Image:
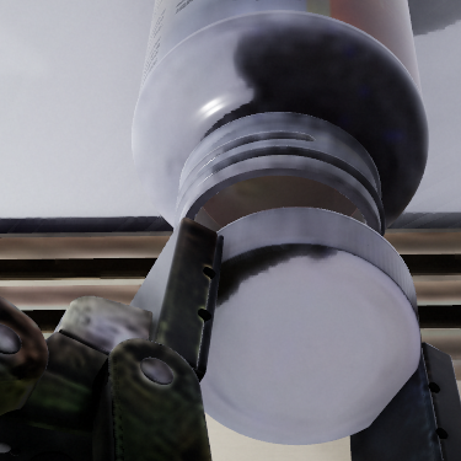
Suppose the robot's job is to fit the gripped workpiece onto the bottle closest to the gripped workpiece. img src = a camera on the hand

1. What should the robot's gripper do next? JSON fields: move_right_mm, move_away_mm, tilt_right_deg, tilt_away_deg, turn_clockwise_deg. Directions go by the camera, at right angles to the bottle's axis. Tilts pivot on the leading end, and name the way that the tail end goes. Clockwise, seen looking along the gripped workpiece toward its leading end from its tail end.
{"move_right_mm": -2.9, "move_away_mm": -4.2, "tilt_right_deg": 1, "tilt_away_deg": 13, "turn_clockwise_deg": 0}
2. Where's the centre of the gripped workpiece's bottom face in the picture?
(296, 312)
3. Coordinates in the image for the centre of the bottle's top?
(279, 247)
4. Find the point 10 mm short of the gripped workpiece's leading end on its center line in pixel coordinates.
(296, 347)
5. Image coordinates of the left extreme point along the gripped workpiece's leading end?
(177, 311)
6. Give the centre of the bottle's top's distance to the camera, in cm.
17.2 cm
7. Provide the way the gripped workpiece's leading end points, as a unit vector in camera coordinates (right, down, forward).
[0.01, -0.54, 0.84]
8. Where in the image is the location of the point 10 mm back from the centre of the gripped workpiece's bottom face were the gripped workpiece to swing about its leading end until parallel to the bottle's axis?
(297, 357)
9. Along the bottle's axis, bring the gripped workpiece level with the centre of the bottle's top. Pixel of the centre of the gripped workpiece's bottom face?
(296, 264)
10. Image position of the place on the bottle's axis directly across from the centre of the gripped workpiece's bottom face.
(279, 294)
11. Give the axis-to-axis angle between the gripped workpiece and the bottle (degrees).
13 degrees
